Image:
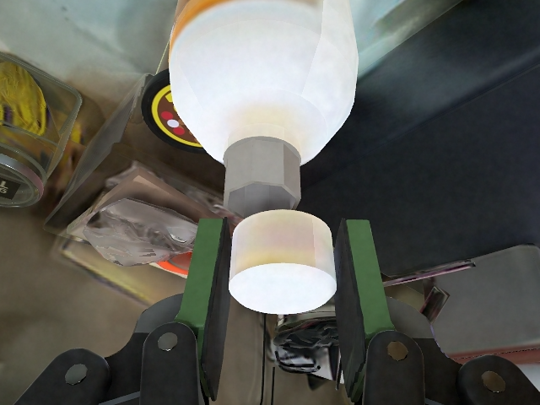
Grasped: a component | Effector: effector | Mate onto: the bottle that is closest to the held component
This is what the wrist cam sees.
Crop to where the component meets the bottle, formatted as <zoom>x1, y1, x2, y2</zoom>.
<zoom>150, 130, 350, 330</zoom>
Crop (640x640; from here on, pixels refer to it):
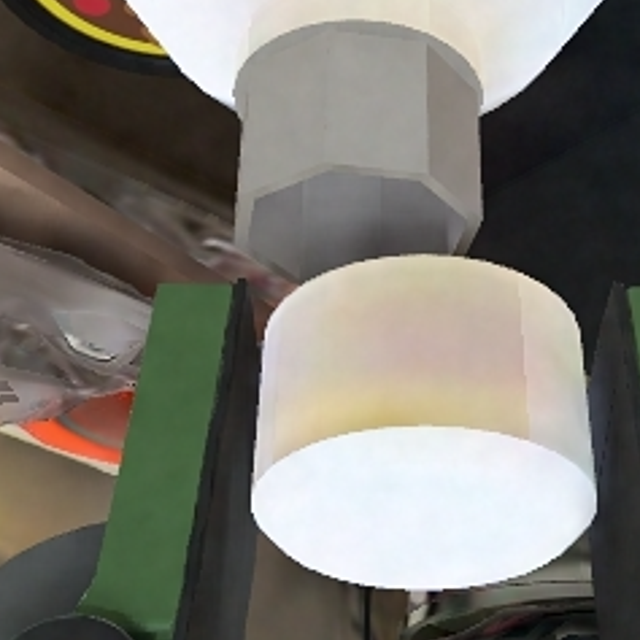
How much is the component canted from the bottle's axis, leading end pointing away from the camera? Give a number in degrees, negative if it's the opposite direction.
+6
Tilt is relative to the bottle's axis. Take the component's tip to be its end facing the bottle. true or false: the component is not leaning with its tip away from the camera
false
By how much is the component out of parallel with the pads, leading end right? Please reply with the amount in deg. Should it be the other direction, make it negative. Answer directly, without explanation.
-1
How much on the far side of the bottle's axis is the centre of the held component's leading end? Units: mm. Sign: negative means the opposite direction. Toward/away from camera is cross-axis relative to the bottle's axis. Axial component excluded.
+2
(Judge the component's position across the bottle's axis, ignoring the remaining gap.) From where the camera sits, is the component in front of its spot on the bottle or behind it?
behind
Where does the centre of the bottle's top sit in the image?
[354, 234]
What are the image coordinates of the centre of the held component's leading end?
[421, 348]
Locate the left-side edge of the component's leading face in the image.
[264, 346]
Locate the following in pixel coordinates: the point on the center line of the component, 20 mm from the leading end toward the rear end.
[423, 526]
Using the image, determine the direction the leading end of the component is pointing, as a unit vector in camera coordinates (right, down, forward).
[0.01, -0.79, 0.61]
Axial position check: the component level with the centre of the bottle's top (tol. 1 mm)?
No
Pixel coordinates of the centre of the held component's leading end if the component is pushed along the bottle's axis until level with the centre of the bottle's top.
[421, 246]
